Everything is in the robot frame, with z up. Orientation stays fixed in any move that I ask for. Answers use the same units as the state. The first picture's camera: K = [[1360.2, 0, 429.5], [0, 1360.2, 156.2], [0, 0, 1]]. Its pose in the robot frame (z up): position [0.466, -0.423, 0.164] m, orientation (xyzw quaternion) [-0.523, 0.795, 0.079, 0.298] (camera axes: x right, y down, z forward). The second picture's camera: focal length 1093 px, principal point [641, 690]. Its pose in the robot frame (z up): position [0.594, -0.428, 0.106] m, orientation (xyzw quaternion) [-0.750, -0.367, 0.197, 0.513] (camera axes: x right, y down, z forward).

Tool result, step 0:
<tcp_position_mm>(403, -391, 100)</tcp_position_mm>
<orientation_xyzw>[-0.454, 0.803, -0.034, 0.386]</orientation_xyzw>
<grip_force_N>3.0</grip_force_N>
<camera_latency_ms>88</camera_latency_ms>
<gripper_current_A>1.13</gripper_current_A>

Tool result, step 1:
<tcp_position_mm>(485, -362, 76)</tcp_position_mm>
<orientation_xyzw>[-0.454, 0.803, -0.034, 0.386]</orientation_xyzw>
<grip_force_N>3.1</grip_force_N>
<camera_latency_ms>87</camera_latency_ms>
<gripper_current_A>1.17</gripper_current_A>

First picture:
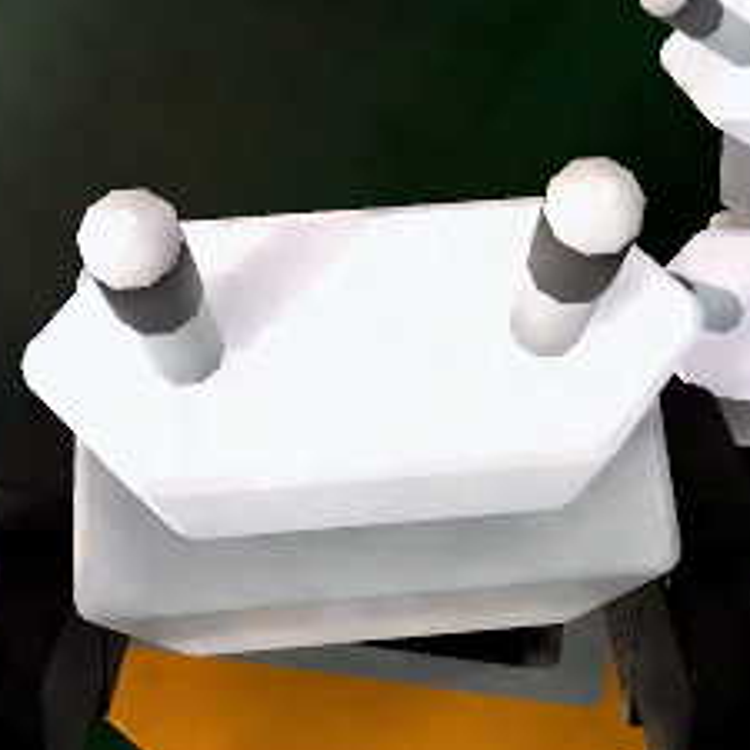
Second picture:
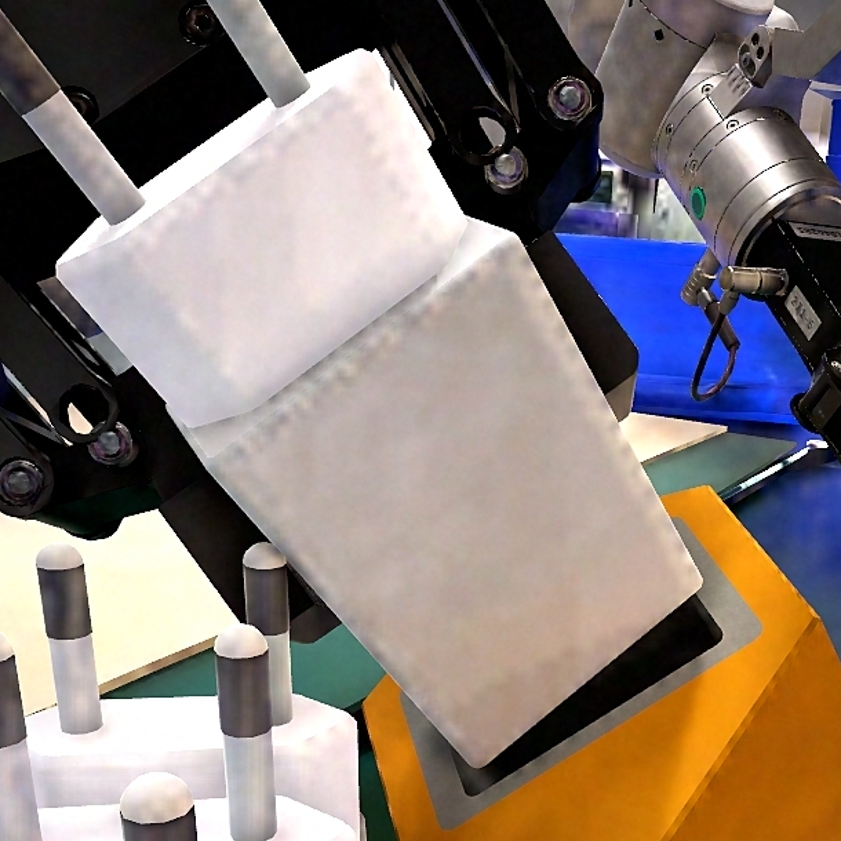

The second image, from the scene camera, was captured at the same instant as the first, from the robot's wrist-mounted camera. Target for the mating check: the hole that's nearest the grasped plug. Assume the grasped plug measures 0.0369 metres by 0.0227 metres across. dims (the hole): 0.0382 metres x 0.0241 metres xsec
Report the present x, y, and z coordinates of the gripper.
(485, -362, 76)

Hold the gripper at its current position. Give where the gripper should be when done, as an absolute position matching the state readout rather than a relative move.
(485, -362, 76)

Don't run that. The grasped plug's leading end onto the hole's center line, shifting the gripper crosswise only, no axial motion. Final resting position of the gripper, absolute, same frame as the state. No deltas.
(485, -362, 76)

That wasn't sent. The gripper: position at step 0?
(403, -391, 100)
